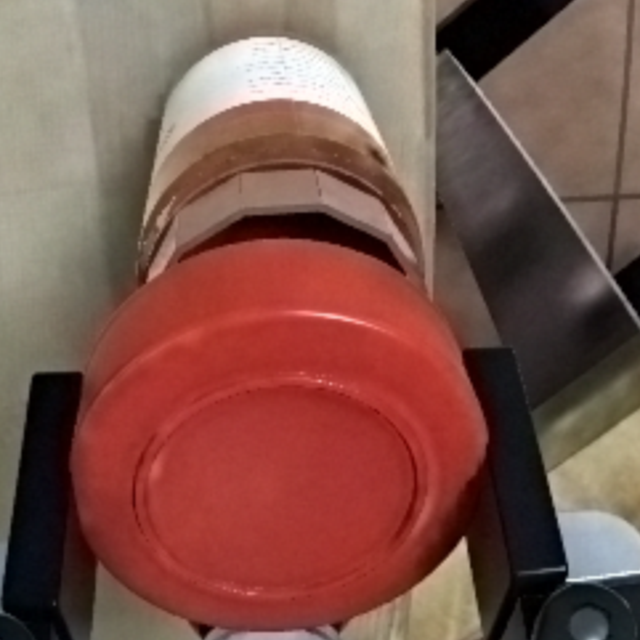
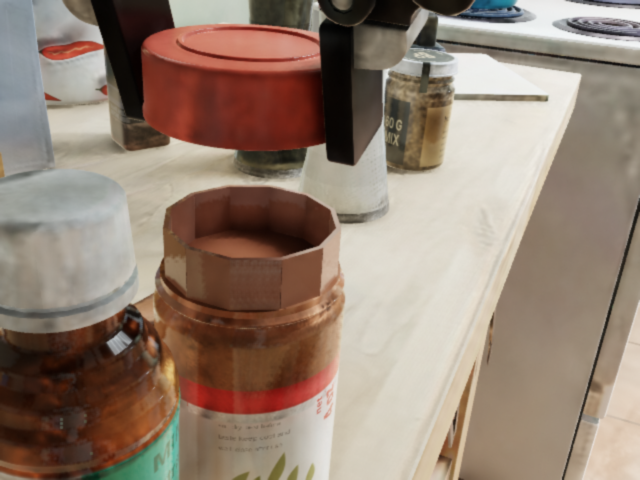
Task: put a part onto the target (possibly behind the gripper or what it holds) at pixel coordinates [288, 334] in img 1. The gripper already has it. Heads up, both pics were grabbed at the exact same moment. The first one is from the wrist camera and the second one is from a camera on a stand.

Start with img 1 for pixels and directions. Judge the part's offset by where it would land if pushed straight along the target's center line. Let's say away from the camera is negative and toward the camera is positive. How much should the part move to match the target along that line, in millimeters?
-4.4 mm
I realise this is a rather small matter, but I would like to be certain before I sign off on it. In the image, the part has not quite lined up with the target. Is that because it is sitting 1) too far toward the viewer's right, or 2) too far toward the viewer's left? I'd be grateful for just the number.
2
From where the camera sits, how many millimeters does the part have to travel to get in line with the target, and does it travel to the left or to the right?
3.3 mm, to the right
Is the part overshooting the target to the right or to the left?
left
